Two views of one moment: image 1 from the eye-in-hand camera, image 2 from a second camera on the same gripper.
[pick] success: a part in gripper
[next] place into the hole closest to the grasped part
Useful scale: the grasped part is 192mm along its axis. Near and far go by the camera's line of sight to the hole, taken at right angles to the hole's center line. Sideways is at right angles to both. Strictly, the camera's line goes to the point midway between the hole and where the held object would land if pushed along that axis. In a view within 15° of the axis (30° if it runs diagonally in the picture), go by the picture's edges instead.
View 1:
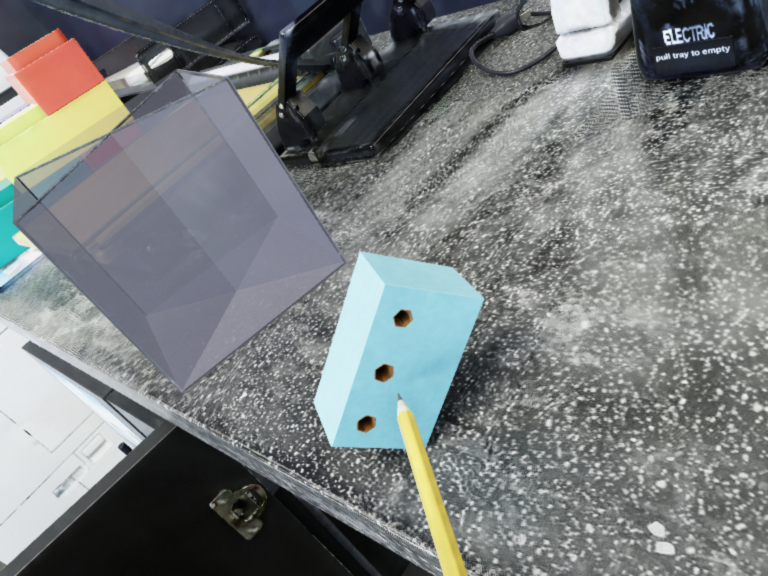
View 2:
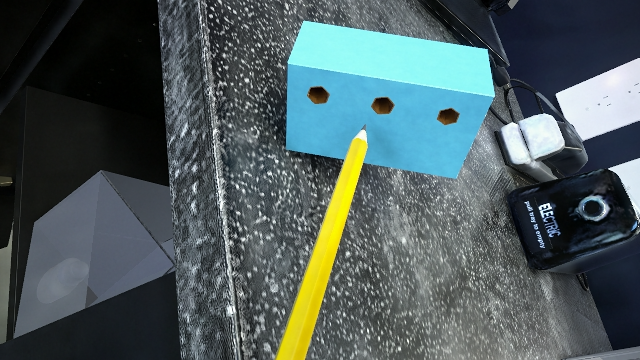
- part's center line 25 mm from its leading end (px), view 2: [353, 160]
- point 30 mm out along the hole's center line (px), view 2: [376, 156]

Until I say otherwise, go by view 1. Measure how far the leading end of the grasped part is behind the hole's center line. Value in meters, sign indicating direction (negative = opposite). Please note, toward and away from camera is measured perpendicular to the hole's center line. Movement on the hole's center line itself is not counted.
0.0083

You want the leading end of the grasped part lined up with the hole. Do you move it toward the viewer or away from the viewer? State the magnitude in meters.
toward, 0.0083 m
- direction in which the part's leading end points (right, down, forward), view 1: [-0.18, -0.50, 0.85]
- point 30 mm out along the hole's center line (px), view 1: [409, 414]
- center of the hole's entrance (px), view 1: [384, 373]
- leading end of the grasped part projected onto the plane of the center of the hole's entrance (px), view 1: [392, 384]
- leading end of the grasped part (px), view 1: [397, 393]
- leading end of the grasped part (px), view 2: [365, 124]

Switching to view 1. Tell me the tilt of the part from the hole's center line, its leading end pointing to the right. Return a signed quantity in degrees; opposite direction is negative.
9
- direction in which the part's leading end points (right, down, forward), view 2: [0.25, -0.63, 0.74]
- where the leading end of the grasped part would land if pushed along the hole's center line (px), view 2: [366, 114]
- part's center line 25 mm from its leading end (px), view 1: [410, 433]
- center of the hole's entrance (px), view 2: [382, 105]

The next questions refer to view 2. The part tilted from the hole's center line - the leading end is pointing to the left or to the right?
right
